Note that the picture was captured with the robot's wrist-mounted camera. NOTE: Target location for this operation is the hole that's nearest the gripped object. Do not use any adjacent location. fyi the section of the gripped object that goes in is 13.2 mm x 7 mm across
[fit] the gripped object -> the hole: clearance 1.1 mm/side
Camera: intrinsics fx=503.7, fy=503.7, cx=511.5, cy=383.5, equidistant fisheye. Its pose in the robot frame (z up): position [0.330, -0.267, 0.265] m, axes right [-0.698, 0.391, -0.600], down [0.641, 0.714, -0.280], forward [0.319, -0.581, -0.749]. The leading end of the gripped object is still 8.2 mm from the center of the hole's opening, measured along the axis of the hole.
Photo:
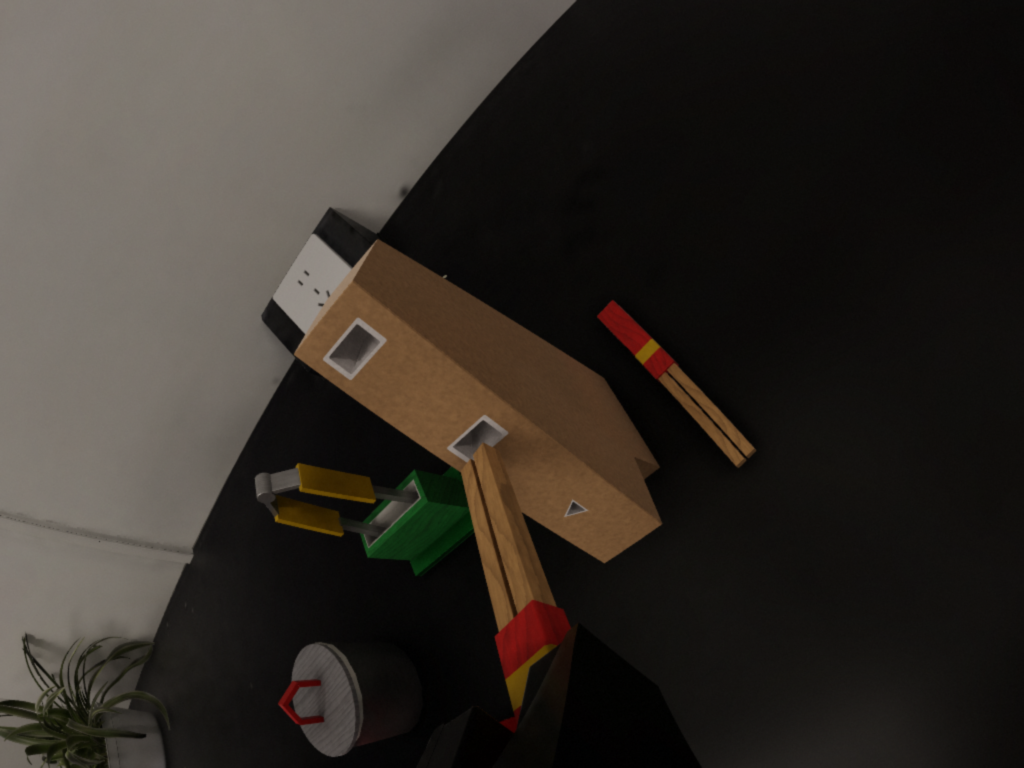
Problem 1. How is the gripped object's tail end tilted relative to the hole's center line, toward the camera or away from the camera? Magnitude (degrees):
7° toward
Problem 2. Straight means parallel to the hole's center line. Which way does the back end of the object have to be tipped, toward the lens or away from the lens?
Away from the lens
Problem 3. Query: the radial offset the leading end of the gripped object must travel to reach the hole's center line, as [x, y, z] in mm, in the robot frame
[-1.2, -0.8, 1.7]
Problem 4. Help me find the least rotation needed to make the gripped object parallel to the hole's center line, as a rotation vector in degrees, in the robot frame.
[0, 4, -9]
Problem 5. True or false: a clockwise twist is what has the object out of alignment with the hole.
False
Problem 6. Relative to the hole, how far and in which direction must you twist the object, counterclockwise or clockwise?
Twist it 7° clockwise.
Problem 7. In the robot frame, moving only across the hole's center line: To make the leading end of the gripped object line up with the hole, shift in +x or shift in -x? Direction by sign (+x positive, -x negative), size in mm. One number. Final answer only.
-1.2
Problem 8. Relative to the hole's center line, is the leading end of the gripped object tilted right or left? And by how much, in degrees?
7° left
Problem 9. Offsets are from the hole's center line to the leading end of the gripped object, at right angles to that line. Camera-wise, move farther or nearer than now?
Nearer
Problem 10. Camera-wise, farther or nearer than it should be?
Farther
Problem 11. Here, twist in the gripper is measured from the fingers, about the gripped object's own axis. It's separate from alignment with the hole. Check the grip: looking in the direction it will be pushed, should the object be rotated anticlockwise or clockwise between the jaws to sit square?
It should be rotated clockwise between the jaws.
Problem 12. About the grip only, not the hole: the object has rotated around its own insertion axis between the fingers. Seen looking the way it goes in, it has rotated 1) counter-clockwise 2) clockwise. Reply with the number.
1
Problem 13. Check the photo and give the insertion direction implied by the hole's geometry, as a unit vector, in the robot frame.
[0.00, -0.90, -0.44]
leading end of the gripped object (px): (479, 461)
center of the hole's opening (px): (477, 440)
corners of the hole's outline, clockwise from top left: (452, 446), (483, 419), (502, 434), (472, 460)
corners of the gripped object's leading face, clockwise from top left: (482, 441), (499, 450), (477, 479), (460, 471)
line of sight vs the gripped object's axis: 34°
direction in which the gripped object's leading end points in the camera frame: [-0.21, -0.41, 0.89]
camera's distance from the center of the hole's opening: 17.2 cm
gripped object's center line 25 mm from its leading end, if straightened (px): (483, 515)
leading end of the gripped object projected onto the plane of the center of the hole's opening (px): (479, 445)
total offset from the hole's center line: 2.2 mm
